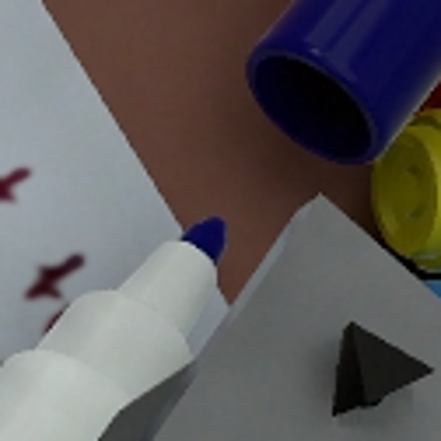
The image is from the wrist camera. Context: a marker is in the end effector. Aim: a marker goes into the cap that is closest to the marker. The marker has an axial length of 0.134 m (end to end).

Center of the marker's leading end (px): (221, 219)
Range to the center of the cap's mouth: 22.4 cm
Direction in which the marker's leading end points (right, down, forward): [0.46, -0.60, 0.66]
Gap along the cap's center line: 15.3 mm
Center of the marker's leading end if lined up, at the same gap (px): (222, 219)
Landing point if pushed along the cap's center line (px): (311, 108)
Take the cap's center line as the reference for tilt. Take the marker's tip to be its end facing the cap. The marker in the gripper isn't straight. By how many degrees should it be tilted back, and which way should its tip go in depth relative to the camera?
13.5°, tip toward the camera
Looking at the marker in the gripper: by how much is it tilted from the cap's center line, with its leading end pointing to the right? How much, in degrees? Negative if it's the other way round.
-2.1
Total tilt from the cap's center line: 13.7°
